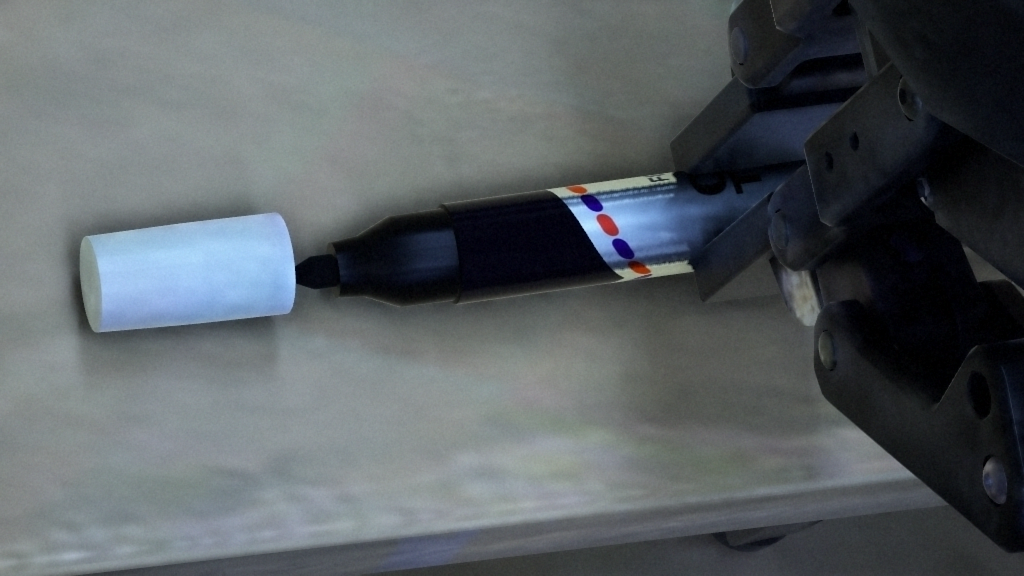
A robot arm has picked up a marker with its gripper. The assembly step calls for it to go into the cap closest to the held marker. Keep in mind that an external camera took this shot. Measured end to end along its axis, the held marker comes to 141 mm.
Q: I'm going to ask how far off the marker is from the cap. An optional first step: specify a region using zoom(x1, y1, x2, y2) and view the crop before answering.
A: zoom(260, 170, 520, 430)
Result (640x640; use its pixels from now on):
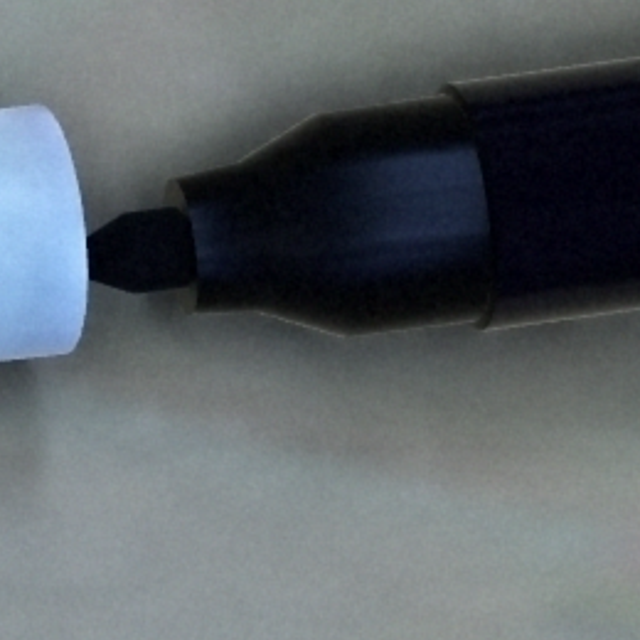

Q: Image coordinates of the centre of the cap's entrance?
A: [51, 229]

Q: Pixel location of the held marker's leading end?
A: [72, 261]

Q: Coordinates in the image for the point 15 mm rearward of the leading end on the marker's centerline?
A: [323, 226]

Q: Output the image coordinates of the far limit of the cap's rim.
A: [20, 233]

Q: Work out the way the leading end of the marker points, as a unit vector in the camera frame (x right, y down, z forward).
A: [-0.95, 0.13, -0.27]

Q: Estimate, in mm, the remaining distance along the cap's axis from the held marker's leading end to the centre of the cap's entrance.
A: 1.4 mm

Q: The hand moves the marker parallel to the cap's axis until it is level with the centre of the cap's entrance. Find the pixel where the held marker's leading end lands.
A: [50, 263]

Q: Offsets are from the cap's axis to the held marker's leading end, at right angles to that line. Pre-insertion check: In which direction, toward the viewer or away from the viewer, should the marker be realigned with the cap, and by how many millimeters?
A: Toward the viewer, 1.2 mm

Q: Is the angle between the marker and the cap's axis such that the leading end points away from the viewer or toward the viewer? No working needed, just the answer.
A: Away

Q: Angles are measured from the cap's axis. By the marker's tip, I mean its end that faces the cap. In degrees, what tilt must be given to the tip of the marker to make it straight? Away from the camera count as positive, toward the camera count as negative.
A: -4°

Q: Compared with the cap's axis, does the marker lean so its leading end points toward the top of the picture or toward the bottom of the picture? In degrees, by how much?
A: Down, 1 degree

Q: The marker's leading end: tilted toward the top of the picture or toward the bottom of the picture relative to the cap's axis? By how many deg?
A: Down, 1 degree
